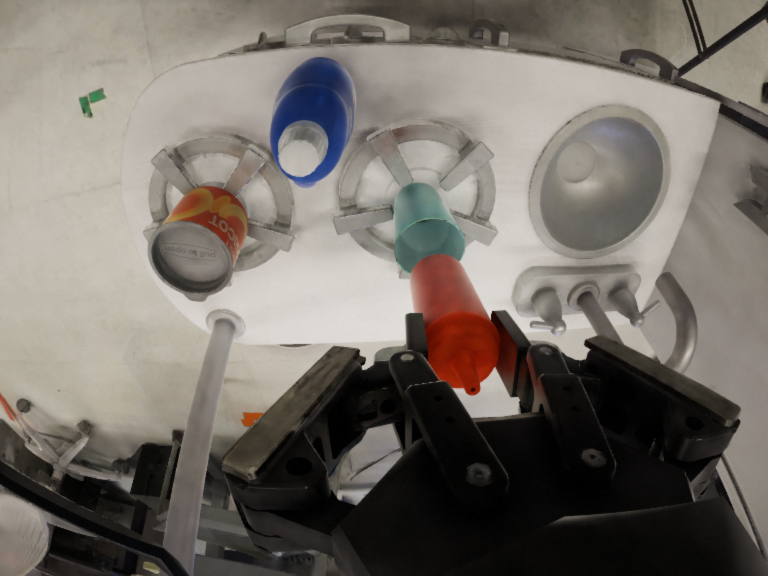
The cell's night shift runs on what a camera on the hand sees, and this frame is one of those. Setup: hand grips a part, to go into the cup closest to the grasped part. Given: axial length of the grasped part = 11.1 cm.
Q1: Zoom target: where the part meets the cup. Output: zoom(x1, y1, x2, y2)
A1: zoom(220, 90, 630, 500)
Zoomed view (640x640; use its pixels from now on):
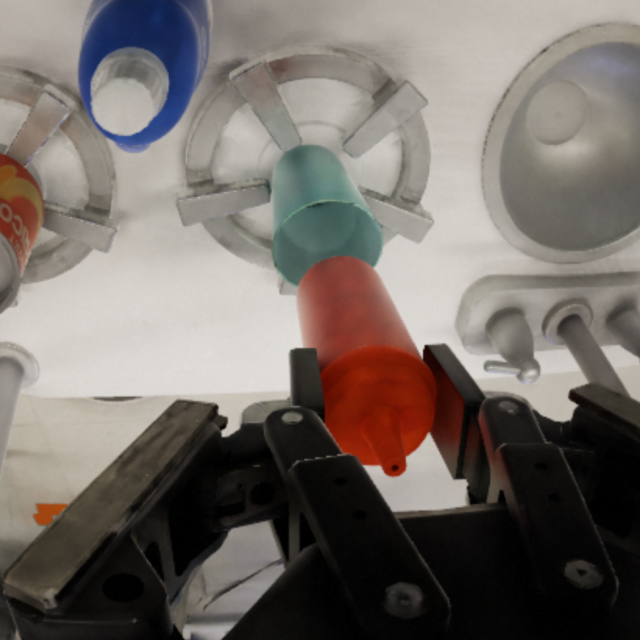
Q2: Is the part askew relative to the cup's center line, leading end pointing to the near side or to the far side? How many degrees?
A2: 18.8 degrees to the far side
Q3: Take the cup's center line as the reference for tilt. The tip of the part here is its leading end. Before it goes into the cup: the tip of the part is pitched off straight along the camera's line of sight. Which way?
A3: Away from the lens
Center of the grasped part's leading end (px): (340, 298)
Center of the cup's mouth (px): (328, 248)
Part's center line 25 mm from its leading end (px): (348, 322)
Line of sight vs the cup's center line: 35.3 degrees
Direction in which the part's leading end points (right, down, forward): [0.01, -0.36, 0.93]
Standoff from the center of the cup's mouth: 34.4 mm
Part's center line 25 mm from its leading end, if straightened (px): (352, 341)
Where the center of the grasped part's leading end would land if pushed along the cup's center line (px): (327, 248)
